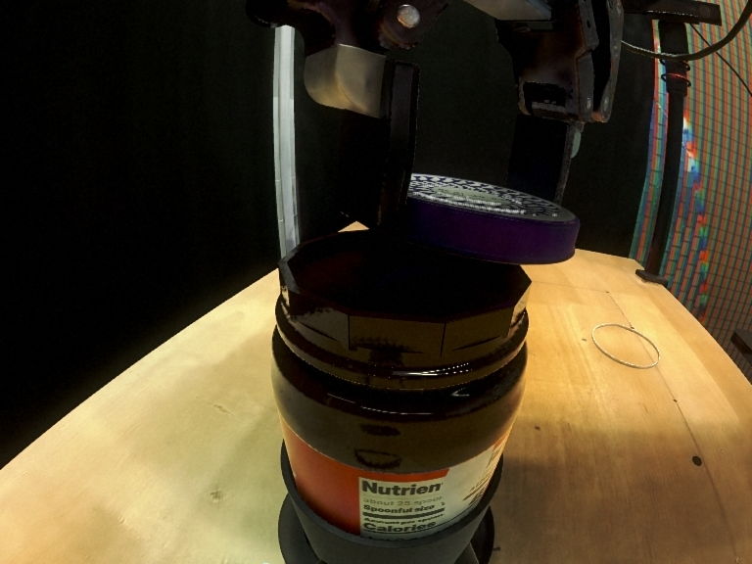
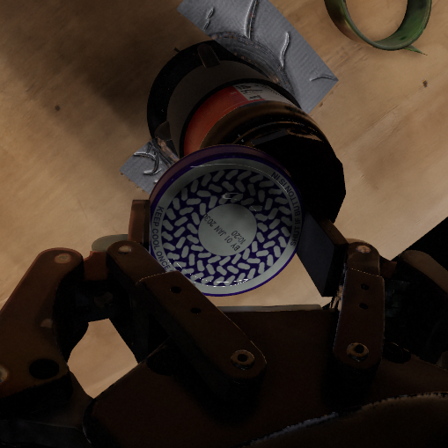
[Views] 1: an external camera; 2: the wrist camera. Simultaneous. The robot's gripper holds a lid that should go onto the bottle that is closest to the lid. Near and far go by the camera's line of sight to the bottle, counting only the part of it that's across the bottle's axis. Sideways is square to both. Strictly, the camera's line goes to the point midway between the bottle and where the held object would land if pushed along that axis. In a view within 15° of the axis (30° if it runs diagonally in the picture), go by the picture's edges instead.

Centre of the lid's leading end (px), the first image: x=466, y=222
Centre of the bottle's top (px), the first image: x=405, y=259
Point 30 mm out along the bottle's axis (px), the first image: x=411, y=131
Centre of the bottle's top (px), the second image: x=285, y=200
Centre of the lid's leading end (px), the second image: x=224, y=220
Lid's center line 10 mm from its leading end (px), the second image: x=228, y=232
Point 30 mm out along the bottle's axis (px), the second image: x=310, y=237
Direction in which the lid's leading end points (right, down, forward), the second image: [0.02, -0.43, 0.90]
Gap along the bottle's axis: 0.0051 m
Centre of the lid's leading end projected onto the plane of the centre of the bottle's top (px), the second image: x=222, y=214
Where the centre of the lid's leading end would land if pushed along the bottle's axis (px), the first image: x=464, y=238

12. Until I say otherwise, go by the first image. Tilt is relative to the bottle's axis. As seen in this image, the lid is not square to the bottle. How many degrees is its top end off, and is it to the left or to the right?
4 degrees, to the right

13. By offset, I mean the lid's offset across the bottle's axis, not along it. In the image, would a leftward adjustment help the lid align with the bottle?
Yes

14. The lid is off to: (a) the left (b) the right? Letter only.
b

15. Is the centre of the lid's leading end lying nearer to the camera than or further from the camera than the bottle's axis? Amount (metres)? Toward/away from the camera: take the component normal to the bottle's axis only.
0.0244 m further

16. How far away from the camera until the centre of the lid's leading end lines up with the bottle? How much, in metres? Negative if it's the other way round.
-0.0244

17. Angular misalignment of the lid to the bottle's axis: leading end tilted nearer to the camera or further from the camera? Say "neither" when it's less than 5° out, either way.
neither
